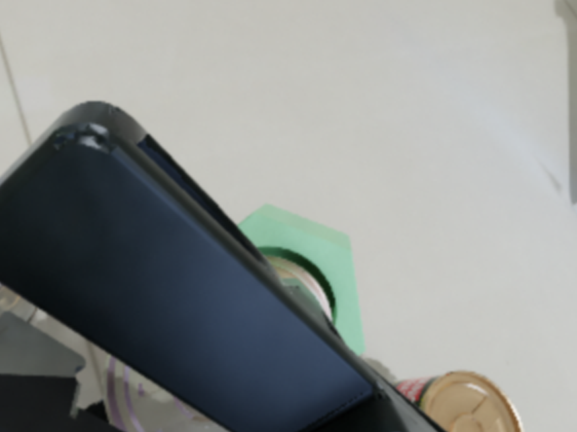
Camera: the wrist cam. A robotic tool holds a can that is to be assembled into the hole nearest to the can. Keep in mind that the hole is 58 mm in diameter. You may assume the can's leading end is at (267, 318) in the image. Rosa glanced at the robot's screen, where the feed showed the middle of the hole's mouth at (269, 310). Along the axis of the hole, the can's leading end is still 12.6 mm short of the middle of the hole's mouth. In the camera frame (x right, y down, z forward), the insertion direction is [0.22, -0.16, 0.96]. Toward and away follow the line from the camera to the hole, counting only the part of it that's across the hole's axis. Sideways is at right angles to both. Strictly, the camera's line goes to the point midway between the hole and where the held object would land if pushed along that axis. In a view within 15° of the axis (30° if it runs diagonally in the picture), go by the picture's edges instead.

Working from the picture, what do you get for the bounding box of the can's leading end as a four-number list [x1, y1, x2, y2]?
[207, 255, 332, 381]
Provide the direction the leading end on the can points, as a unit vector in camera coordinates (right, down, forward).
[0.31, -0.08, 0.95]
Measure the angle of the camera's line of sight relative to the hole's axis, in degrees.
20
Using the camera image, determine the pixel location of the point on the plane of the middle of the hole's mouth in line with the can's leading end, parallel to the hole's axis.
(271, 309)
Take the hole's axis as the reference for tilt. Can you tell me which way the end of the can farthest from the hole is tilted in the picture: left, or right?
Left
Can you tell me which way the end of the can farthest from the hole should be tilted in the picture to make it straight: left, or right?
Right
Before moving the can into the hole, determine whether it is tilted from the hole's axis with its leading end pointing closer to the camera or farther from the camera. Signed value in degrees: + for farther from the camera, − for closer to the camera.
2
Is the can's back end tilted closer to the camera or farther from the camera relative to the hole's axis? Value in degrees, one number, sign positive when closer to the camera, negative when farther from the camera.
2
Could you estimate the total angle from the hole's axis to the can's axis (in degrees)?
7
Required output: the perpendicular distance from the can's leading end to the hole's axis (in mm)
1
